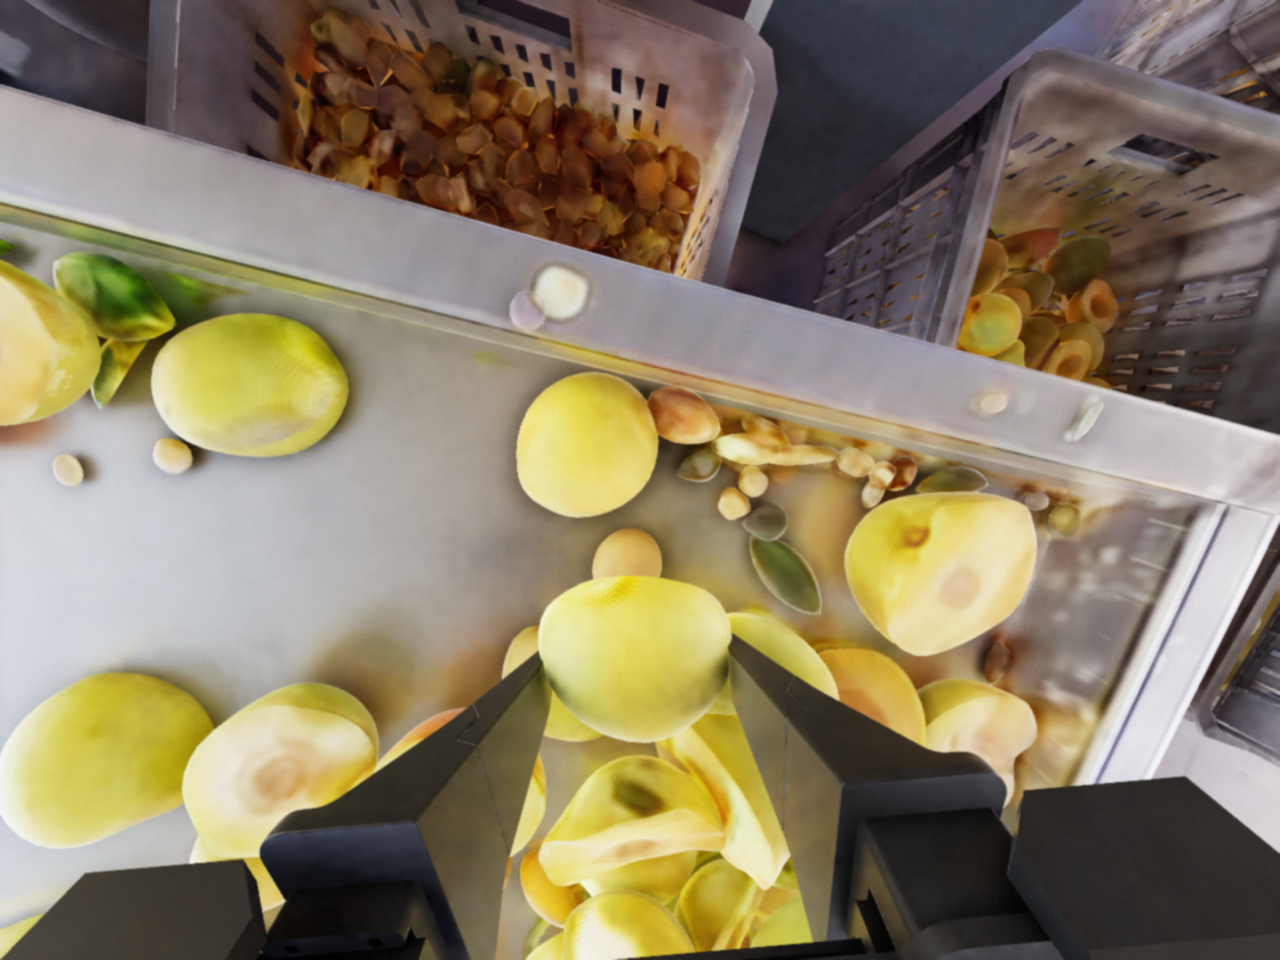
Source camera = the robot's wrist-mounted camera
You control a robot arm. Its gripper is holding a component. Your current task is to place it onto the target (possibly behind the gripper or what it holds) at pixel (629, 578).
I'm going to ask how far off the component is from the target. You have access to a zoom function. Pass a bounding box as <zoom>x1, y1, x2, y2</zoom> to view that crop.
<zoom>510, 530, 770, 790</zoom>
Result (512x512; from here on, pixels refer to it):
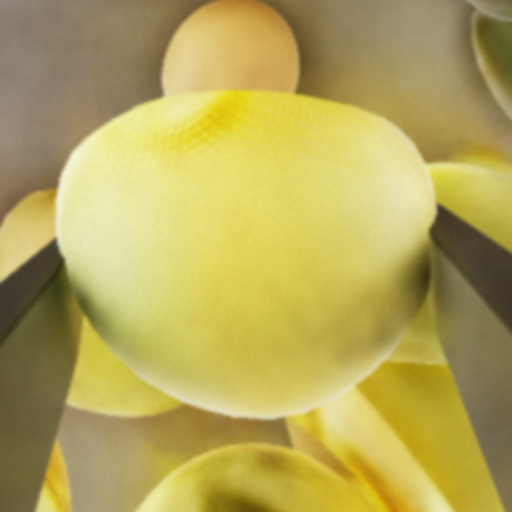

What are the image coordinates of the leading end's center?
(244, 210)

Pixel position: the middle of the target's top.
(235, 95)

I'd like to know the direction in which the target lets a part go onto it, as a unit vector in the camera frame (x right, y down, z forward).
[-0.10, -0.18, 0.98]

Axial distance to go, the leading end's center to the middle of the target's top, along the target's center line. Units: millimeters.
33 mm

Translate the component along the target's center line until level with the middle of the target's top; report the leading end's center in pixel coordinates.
(230, 127)

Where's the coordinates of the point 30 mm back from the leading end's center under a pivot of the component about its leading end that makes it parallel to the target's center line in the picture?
(264, 325)

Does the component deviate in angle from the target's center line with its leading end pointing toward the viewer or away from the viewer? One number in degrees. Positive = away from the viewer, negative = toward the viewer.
-18.8

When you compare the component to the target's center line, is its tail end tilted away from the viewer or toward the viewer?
away

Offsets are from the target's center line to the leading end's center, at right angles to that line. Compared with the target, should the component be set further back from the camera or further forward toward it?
Further forward

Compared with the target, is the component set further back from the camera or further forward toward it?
Further back

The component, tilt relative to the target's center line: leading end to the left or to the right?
right

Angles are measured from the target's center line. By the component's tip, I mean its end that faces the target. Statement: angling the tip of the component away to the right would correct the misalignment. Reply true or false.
false
